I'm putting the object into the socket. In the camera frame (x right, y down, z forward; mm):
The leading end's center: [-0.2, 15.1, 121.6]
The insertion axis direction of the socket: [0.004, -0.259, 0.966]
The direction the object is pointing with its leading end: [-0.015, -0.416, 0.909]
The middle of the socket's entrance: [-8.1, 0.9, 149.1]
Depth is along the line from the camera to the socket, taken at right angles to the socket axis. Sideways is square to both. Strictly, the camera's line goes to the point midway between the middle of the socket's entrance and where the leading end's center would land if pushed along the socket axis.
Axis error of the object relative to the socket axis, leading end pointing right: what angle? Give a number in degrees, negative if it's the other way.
-2
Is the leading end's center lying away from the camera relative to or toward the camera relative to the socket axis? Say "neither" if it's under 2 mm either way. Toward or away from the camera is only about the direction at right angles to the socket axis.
Away
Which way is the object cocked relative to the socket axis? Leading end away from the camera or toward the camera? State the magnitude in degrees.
Toward, 9°
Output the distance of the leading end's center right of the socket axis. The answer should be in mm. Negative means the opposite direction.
+8.6
